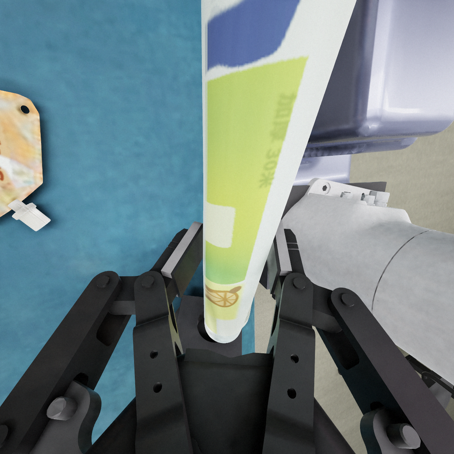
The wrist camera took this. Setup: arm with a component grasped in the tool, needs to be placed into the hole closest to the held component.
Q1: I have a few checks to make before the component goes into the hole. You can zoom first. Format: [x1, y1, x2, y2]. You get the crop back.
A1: [100, 220, 310, 430]
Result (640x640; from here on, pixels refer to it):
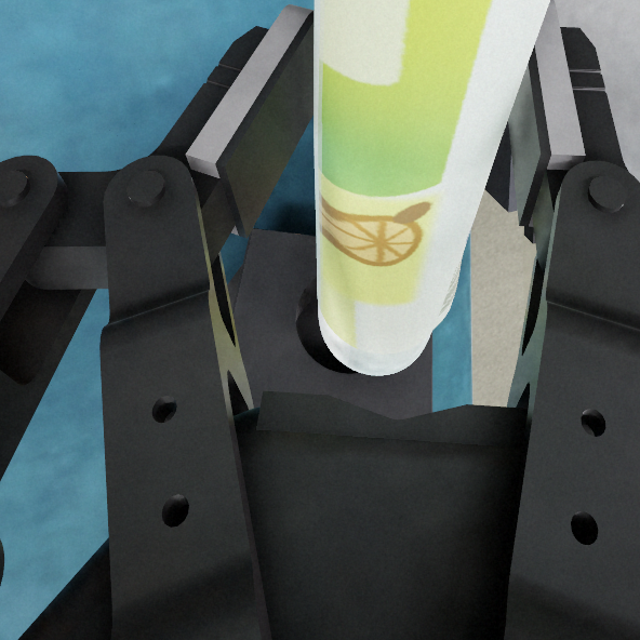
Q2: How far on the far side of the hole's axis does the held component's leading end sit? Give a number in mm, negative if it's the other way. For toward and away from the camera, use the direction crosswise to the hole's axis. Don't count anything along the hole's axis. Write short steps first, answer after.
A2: Leading end at (375, 315), hole at (348, 317)
Gap along the axis ≈ 26.7 mm
Pushed straight in, it lands at (364, 348)
Its miss has a component of 23.8 px closer to the camera
Scale that way ≈ 2.97 px/mm
Offset = 23.8 / 2.97 = 8.0 mm
So: -8.0
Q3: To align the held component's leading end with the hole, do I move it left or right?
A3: Left
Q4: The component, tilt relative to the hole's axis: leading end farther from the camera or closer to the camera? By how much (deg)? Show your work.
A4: If it were straight, the component would be seen about 24° from end-on
It's seen about 21° from end-on
Its back end leans 24 - 21 = 3° closer to the camera, so its leading end points farther from the camera
So: Farther, 3 degrees
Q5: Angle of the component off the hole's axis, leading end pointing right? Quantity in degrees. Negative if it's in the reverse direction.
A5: 4
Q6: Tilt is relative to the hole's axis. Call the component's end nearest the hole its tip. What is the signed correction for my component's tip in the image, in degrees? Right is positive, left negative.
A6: -4°
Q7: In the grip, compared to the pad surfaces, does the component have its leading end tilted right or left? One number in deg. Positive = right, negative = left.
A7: -4
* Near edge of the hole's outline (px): (330, 370)
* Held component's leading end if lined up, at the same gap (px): (358, 282)
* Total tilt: 5 degrees
